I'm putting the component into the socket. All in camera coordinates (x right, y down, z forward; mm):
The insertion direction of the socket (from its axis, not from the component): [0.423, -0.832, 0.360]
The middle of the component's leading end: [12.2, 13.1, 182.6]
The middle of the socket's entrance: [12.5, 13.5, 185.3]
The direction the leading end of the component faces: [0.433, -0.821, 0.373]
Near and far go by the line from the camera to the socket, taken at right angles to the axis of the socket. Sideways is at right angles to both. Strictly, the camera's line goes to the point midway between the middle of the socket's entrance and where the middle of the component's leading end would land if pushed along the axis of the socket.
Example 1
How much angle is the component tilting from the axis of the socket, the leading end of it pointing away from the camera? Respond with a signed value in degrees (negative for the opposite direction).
1
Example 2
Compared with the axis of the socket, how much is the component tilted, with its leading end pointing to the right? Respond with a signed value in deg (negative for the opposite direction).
1
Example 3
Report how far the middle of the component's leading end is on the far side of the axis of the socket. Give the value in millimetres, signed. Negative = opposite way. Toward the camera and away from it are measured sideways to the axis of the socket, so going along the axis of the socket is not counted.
-3
